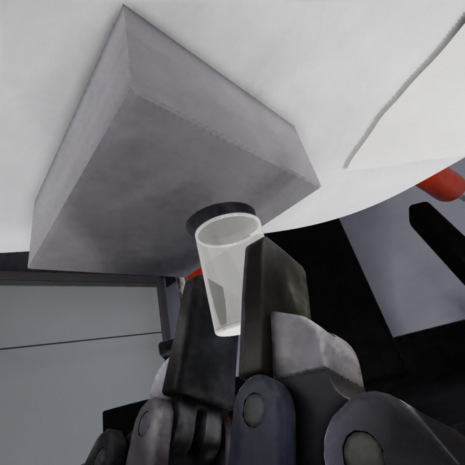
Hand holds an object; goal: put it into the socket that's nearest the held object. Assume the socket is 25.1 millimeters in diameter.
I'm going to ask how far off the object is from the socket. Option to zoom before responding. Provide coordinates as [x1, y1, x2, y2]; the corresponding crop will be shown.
[140, 180, 300, 340]
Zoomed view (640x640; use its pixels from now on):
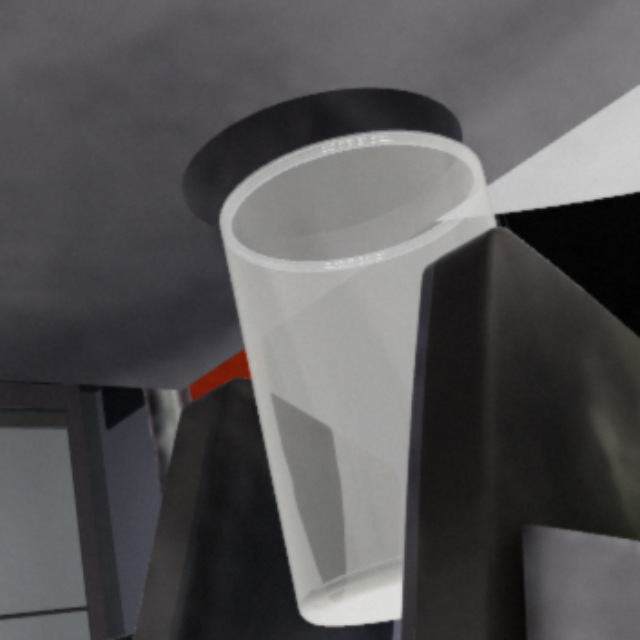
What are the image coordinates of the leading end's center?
[352, 203]
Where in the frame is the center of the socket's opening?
[324, 170]
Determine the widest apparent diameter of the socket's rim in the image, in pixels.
285 px
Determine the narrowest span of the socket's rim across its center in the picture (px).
138 px
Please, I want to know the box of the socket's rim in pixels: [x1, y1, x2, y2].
[181, 88, 462, 237]
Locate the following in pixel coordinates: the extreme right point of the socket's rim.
[462, 136]
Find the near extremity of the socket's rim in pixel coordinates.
[304, 95]
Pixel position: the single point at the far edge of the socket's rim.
[339, 229]
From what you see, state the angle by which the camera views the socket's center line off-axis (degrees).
62 degrees
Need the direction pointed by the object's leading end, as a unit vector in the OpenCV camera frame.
[-0.21, -0.87, 0.45]
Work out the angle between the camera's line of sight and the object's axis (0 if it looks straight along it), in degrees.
63 degrees
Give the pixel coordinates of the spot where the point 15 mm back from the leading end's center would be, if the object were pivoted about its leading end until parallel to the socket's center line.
[391, 357]
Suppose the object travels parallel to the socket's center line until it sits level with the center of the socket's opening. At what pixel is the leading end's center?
[347, 182]
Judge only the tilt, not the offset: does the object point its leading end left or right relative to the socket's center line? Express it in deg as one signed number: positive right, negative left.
1
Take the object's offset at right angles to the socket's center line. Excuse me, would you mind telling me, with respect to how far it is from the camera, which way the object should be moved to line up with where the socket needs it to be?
Nearer the camera
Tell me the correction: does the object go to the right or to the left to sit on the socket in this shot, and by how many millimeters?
To the left, 1.8 millimeters
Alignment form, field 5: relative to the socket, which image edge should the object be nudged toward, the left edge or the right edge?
Left edge
